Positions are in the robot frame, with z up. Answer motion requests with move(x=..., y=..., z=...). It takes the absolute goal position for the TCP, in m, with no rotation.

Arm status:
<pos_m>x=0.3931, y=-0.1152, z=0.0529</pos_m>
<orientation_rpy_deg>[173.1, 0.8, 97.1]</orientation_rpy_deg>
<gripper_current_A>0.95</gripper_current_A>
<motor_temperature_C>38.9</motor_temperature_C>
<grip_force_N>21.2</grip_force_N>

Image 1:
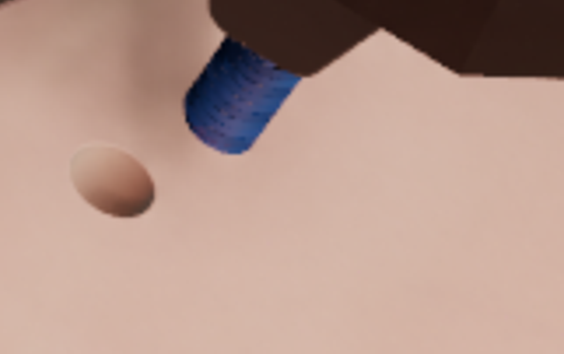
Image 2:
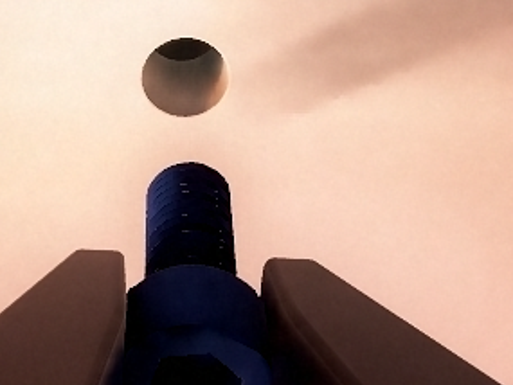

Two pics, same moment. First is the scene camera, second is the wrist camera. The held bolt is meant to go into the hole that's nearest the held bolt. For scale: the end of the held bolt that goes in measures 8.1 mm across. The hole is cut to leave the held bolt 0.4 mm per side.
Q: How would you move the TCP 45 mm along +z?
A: move(x=0.3931, y=-0.1152, z=0.0979)
